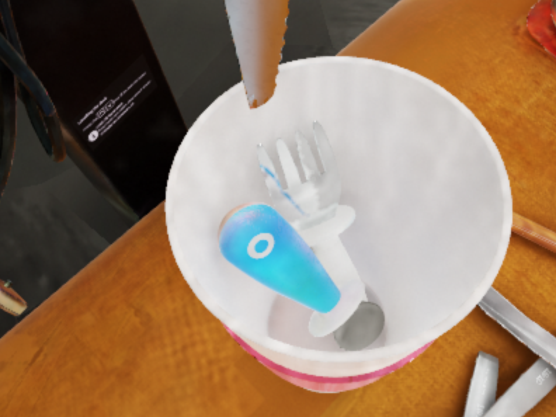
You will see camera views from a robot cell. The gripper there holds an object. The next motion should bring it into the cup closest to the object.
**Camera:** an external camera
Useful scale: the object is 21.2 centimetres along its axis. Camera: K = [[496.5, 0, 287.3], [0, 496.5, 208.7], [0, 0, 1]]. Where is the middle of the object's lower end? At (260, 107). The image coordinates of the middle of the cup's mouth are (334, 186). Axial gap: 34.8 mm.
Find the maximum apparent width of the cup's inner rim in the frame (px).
329

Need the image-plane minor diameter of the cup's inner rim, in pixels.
289

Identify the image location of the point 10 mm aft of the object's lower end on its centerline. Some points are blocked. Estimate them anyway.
(253, 59)

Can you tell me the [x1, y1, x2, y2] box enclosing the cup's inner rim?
[174, 62, 503, 352]

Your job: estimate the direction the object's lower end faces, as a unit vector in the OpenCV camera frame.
[0.09, 0.76, 0.65]

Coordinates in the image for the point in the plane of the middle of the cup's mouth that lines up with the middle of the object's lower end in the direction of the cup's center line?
(276, 190)

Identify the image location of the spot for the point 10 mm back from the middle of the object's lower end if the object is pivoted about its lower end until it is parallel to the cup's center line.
(253, 72)

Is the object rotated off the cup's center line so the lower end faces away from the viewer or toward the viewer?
toward

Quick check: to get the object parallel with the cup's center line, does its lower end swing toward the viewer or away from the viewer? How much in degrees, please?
23.2° away
